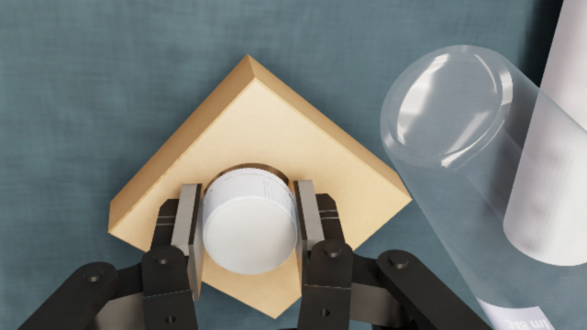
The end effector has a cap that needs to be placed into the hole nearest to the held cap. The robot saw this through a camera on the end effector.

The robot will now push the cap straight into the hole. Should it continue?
No. Tilt the cap's back end 6° right and 8° to the far side, pivoting on its leading end. Shift the cap 2.3 mm to the far side. Then push it straight in.
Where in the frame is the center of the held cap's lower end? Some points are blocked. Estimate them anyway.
(248, 207)
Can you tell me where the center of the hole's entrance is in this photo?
(248, 201)
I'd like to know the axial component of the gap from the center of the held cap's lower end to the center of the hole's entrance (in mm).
6.3
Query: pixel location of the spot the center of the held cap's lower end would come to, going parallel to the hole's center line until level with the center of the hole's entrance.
(246, 197)
